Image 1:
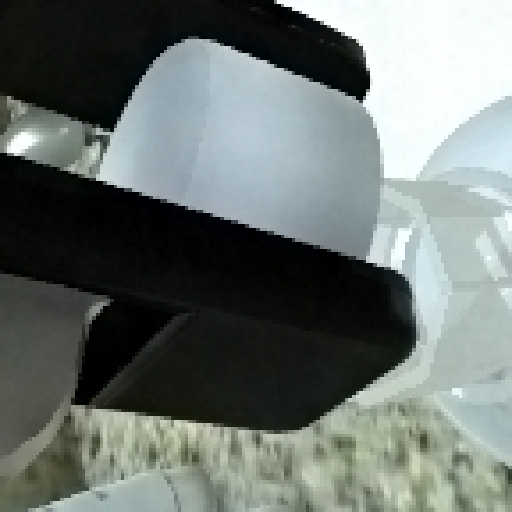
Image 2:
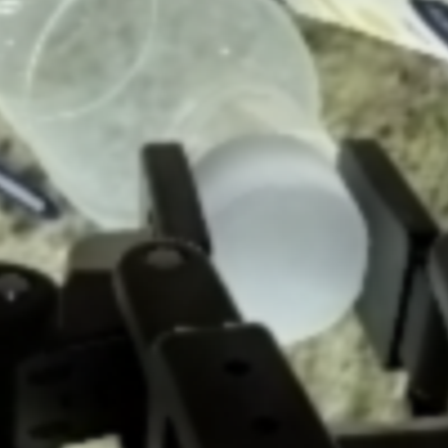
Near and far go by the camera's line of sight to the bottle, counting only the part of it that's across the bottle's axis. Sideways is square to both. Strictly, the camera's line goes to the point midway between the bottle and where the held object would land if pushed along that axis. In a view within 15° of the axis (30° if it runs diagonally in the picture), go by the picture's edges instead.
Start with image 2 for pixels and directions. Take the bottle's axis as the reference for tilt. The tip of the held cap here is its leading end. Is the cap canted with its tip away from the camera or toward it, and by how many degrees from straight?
Tip away from the camera, 11.5°
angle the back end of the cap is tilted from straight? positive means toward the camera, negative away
+11.5°
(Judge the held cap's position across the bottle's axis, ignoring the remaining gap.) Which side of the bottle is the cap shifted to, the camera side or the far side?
The camera side, 6 mm.
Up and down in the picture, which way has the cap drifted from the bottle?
Down
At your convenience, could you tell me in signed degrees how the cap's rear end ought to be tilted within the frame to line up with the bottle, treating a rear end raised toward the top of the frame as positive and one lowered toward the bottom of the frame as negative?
+12.1°
